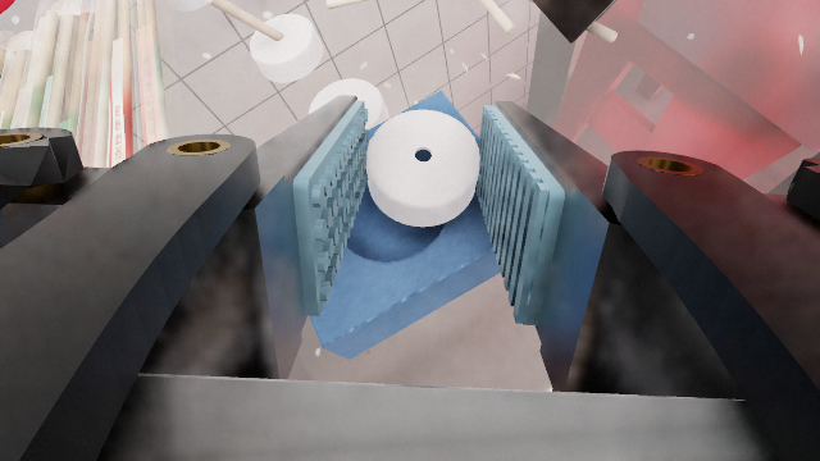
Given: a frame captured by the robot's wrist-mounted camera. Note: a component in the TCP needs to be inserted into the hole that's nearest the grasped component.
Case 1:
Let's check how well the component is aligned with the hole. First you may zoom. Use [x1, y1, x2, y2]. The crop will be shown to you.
[290, 20, 590, 320]
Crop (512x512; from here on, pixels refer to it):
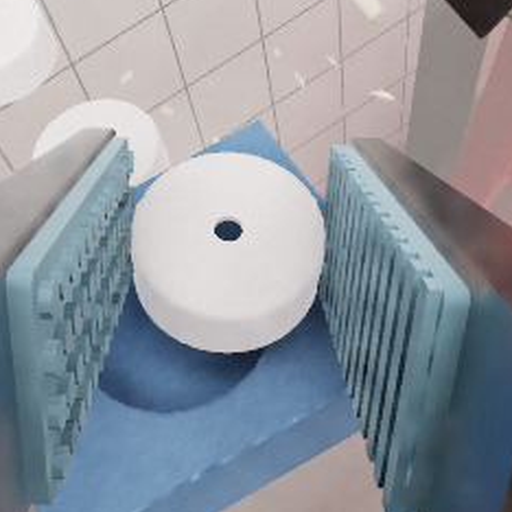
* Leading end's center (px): (226, 267)
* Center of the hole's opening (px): (172, 317)
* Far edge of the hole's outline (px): (145, 240)
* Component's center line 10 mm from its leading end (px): (228, 234)
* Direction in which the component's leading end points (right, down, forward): [0.00, 0.38, 0.93]
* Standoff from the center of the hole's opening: 7.9 mm
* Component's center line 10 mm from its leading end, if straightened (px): (216, 232)
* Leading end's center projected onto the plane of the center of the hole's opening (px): (232, 290)

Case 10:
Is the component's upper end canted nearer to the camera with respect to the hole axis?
Yes

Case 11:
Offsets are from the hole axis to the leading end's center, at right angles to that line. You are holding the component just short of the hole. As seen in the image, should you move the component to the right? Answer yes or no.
No

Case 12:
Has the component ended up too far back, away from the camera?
Yes

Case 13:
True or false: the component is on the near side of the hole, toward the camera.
False

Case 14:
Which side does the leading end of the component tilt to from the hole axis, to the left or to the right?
Left

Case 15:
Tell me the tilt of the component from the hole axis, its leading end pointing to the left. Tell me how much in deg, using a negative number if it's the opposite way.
+9
